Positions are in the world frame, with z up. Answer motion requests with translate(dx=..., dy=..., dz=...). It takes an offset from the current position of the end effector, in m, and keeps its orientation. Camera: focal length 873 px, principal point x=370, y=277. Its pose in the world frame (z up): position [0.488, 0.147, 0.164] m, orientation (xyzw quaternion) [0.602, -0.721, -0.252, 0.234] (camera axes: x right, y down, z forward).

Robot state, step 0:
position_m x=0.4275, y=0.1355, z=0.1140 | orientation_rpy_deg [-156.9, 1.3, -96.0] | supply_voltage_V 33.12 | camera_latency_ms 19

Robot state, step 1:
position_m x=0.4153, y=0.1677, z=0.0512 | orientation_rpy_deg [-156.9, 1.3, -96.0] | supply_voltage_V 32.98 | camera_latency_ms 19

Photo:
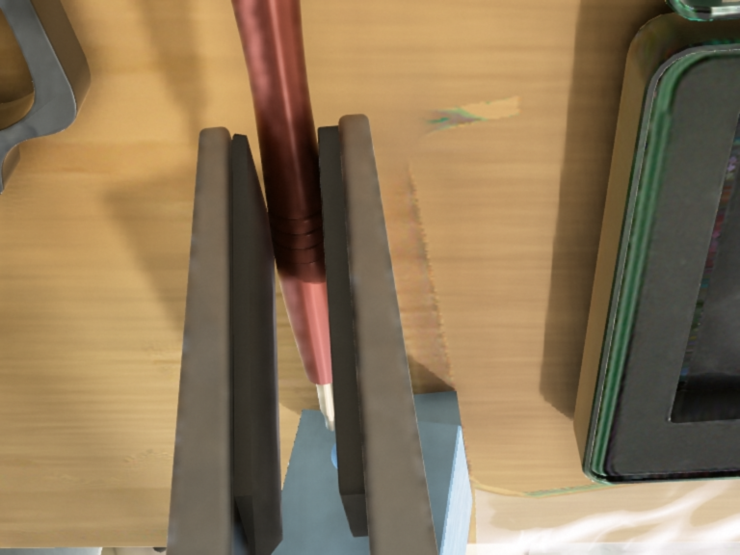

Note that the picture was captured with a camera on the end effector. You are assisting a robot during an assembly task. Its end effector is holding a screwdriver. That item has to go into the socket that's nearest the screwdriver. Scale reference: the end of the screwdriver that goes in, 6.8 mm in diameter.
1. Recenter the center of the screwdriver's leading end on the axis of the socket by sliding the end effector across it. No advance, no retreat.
translate(dx=-0.0007, dy=-0.0031, dz=0.0028)
